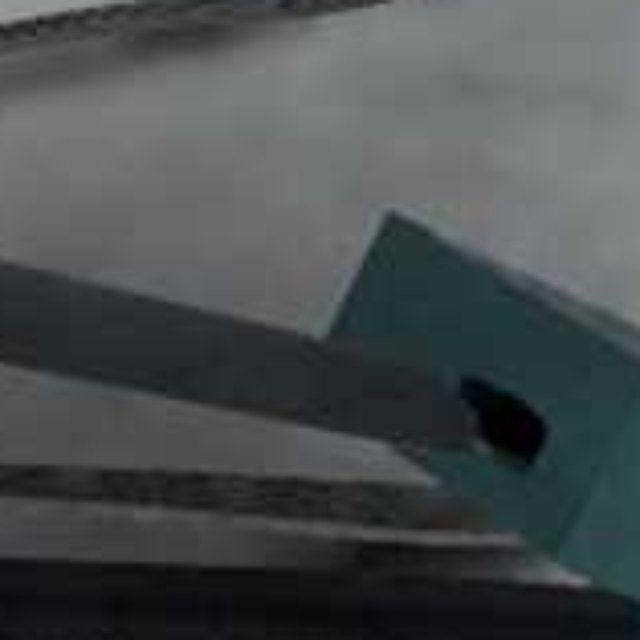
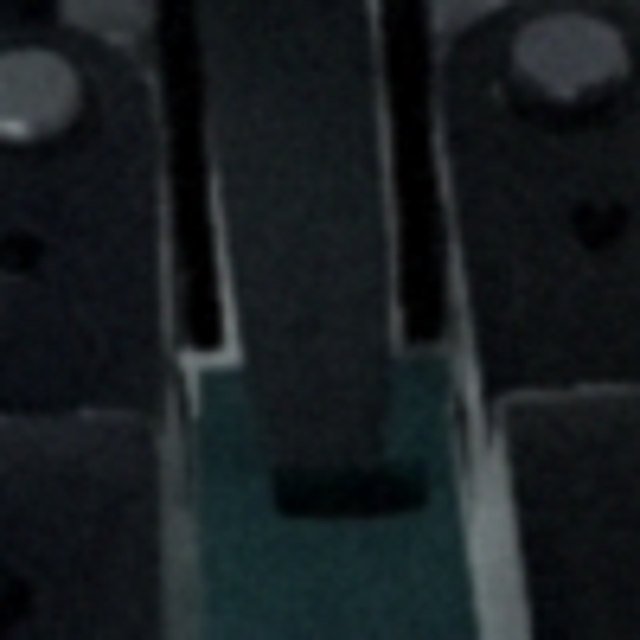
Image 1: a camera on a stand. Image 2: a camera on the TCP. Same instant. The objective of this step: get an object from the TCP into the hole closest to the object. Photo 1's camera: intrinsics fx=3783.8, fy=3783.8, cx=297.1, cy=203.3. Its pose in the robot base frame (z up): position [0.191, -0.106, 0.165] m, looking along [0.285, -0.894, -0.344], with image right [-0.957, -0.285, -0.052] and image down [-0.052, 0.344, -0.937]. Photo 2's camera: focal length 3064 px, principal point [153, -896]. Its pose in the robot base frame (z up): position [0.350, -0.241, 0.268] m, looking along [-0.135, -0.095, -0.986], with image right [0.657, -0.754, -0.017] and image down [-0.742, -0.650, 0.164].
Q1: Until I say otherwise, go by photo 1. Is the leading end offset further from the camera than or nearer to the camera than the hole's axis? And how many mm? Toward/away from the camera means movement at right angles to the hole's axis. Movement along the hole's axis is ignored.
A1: nearer, 1.8 mm
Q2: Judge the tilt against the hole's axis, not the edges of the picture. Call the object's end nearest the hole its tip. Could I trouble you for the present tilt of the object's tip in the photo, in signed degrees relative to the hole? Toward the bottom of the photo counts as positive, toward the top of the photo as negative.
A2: -9°
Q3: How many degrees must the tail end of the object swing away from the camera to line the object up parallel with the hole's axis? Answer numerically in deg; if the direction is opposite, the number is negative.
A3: -1
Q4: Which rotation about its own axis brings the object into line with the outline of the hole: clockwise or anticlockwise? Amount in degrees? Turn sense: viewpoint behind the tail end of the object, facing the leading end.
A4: anticlockwise, 5 degrees
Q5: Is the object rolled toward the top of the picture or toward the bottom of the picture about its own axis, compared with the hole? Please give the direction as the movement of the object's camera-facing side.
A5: down
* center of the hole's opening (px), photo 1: [496, 421]
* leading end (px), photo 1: [449, 410]
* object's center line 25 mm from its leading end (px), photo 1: [143, 338]
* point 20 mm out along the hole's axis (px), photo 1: [277, 325]
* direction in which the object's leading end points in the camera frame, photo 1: [0.82, 0.21, 0.54]
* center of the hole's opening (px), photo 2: [348, 489]
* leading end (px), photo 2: [322, 453]
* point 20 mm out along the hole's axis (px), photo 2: [342, 370]
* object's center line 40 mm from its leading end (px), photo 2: [299, 109]
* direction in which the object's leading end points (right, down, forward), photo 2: [0.07, 0.82, 0.57]
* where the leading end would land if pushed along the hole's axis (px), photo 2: [324, 484]
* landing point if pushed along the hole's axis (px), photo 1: [507, 435]
